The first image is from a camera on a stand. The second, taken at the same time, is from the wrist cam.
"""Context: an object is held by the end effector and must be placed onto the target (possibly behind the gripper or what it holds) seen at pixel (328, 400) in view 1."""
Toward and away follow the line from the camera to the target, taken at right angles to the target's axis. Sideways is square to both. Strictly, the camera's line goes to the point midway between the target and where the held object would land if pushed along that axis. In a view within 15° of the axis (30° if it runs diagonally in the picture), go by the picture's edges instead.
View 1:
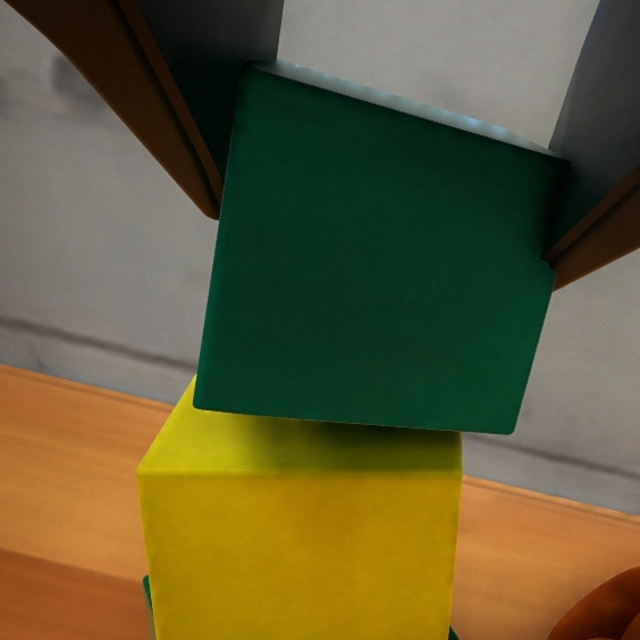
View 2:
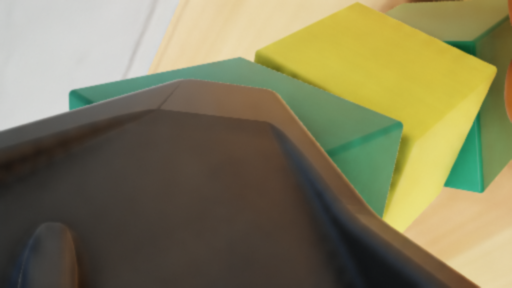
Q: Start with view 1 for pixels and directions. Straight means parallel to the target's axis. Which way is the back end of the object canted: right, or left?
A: It's canted right.
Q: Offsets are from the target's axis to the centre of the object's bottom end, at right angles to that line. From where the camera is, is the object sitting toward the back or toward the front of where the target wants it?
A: front
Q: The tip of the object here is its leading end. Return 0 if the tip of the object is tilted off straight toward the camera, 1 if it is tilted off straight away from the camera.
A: 0
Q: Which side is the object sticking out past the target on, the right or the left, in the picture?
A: right
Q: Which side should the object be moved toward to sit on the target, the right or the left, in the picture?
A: left
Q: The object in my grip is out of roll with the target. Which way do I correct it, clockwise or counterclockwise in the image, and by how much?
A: Clockwise, by 11.1°.
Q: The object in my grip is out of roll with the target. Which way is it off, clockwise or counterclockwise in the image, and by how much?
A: Counterclockwise, by 11.1°.
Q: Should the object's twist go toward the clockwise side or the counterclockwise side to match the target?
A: clockwise
